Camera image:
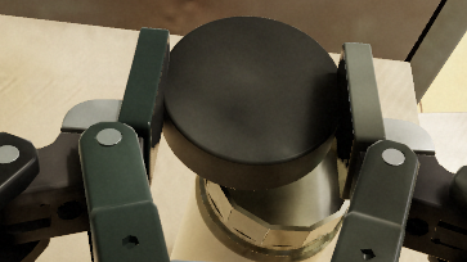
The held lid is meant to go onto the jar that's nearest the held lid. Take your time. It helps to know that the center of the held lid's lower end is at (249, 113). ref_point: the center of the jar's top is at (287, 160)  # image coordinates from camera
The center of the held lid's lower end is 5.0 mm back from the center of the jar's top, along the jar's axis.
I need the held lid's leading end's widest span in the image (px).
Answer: 177 px
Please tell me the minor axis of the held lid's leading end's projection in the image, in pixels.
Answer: 144 px
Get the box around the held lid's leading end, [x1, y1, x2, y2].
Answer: [159, 45, 335, 190]
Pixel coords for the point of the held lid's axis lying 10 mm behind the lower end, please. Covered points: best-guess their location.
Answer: (253, 91)
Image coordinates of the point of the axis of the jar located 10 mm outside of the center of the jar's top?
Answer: (295, 142)
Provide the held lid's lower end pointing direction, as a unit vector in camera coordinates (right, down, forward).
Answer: [-0.18, 0.61, 0.77]
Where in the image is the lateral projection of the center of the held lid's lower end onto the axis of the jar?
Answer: (291, 151)
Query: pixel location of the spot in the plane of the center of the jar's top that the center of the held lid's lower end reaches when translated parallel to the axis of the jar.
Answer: (245, 122)
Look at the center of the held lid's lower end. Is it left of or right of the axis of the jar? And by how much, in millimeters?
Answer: left, 14.4 mm
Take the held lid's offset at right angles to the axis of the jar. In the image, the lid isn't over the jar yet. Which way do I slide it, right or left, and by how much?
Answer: Right, 14.4 mm
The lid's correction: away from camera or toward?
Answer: Toward the camera.
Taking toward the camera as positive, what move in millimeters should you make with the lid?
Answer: 6.2 mm
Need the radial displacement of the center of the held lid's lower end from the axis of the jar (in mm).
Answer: 15.7 mm
